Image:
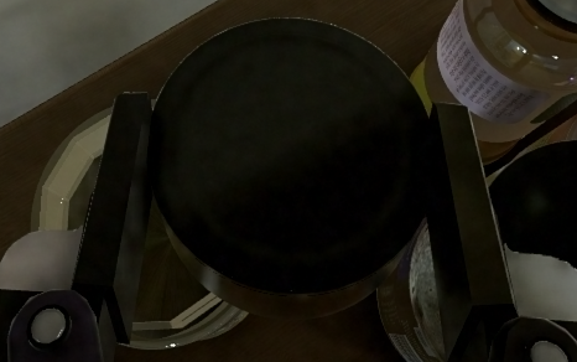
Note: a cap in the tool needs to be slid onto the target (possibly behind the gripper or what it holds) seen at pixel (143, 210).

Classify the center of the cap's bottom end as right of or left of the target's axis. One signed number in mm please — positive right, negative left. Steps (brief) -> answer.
Leading end at (286, 179), target at (143, 210)
Gap along the axis ≈ 8.3 mm
Pushed straight on, it lands at (285, 186)
Its miss has a component of 141.7 px right
Scale that way ≈ 4.49 px/mm
Offset = 141.7 / 4.49 = 31.6 mm
Answer: 31.6
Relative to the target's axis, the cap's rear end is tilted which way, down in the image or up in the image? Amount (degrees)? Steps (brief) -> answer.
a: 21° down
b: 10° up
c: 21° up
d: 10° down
Leading end at (286, 179)
20 mm back along its center line: (289, 140)
If it were straight, that would be at (288, 159)
The difference has a component of 19.4 px up in the image
At about 5.39 px/mm, that's 19.4 / 5.39 = 3.6 mm
Its rear end leans asin(3.6 / 20) = 10° that way, so its leading end points down in the image
Answer: b
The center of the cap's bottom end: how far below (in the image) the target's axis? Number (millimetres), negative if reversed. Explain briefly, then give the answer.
Leading end at (286, 179), target at (143, 210)
Gap along the axis ≈ 8.3 mm
Pushed straight on, it lands at (285, 186)
Its miss has a component of 23.7 px up in the image
Scale that way ≈ 4.7 px/mm
Offset = 23.7 / 4.7 = 5.0 mm
Answer: -5.0
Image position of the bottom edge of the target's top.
(137, 334)
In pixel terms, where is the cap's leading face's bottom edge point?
(292, 320)
